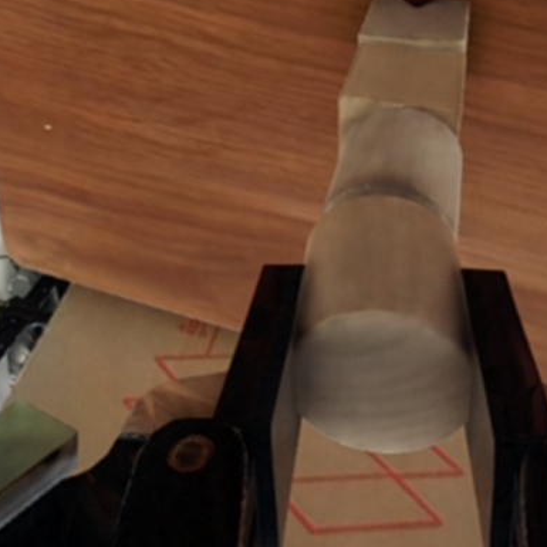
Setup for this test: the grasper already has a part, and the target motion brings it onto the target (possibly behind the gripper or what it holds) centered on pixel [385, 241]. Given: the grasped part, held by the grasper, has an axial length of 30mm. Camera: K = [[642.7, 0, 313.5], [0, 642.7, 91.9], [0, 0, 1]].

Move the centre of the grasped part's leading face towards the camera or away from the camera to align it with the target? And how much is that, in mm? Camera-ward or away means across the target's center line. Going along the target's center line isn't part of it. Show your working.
Leading end at [381, 257], target at [385, 241]
Gap along the axis ≈ 10.1 mm
Pushed straight on, it lands at [389, 221]
Its miss has a component of 20.6 px towards the camera
Scale that way ≈ 3.62 px/mm
Offset = 20.6 / 3.62 = 5.7 mm
Final answer: 5.7 mm away

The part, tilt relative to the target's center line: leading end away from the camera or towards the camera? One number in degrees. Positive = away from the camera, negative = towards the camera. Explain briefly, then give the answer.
If it were straight, the part would be seen about 46° from end-on
It's seen about 39° from end-on
Its rear end leans 46 - 39 = 7° towards the camera, so its leading end points away from the camera
Final answer: 7

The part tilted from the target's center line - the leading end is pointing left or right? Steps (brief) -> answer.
Leading end at [381, 257]
20 mm back along its center line: [381, 338]
If it were straight, that would be at [363, 346]
The difference has a component of 15.4 px right
At about 6.29 px/mm, that's 15.4 / 6.29 = 2.4 mm
Its rear end leans asin(2.4 / 20) = 7° that way, so its leading end points left
Final answer: left
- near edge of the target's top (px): [396, 189]
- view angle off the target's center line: 44°
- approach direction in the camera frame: [0.23, -0.51, 0.83]
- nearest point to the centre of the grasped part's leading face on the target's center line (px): [377, 278]
